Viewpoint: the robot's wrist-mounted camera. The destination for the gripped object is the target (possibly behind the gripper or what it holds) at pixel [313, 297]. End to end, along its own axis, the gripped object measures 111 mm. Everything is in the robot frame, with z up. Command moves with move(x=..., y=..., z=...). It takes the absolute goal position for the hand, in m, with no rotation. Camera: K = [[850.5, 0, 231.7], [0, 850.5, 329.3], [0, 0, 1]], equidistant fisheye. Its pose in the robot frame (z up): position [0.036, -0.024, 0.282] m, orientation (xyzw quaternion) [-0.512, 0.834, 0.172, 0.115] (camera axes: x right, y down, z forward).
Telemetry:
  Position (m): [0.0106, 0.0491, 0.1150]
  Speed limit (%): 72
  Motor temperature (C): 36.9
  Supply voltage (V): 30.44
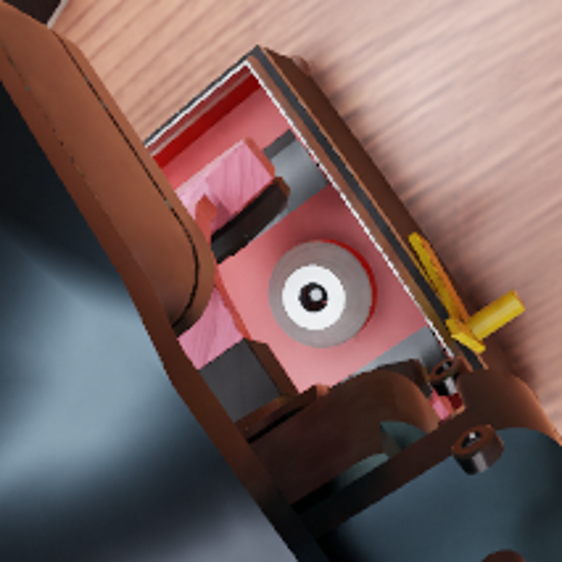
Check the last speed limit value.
72%
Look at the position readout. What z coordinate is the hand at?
0.1150 m
